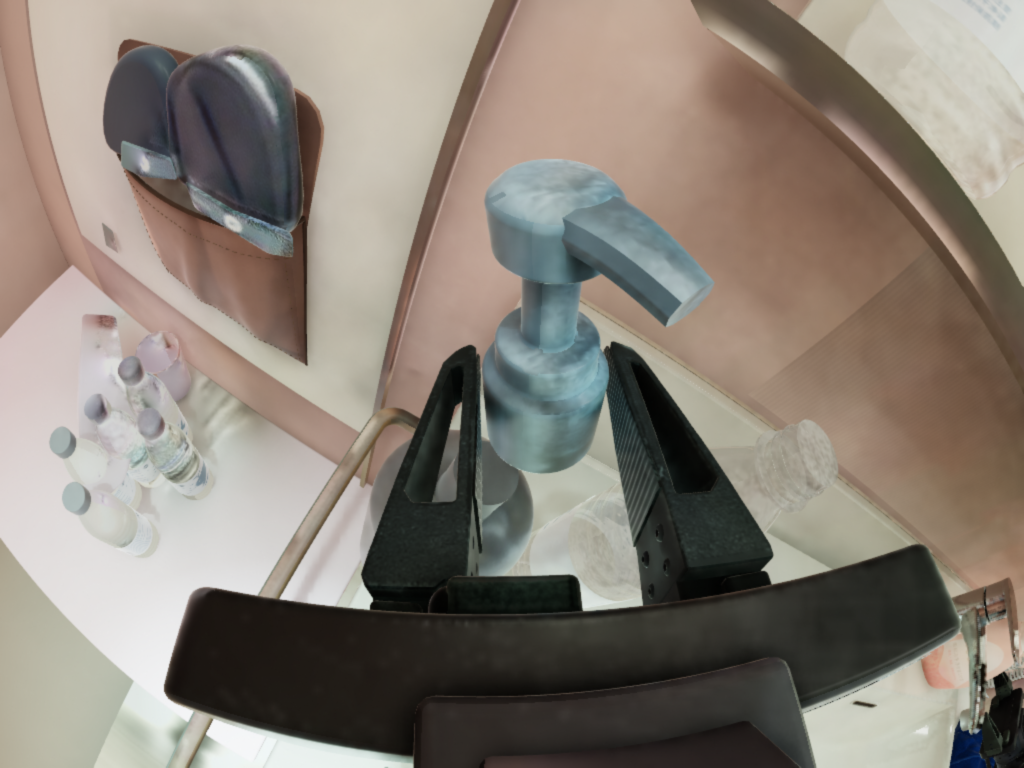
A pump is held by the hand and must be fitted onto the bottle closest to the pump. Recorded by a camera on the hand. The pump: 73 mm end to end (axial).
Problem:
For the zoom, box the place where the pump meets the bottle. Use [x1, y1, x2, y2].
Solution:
[430, 120, 870, 560]
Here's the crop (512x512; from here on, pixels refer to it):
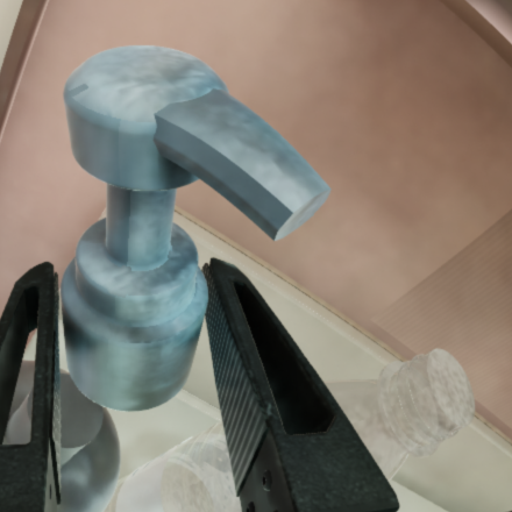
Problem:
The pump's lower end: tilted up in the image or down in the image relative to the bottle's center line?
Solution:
Down
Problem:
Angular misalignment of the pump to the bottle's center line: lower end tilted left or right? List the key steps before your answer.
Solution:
Lower end at (129, 357)
50 mm back along its center line: (141, 187)
If it were straight, that would be at (248, 229)
The difference has a component of 96.6 px left
At about 5.49 px/mm, that's 96.6 / 5.49 = 17.6 mm
Its upper end leans asin(17.6 / 50) = 21° that way, so its lower end points right
Final answer: Right
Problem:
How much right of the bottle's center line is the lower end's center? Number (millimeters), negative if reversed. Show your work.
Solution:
Lower end at (129, 357), bottle at (65, 409)
Gap along the axis ≈ 38.6 mm
Pushed straight on, it lands at (77, 412)
Its miss has a component of 11.4 px right
Scale that way ≈ 3.24 px/mm
Offset = 11.4 / 3.24 = 3.5 mm
Final answer: 3.5
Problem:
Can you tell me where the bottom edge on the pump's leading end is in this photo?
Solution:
(131, 413)
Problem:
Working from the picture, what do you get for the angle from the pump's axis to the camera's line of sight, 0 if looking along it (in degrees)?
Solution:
34 degrees
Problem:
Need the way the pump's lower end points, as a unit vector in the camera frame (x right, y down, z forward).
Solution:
[0.01, 0.63, 0.77]
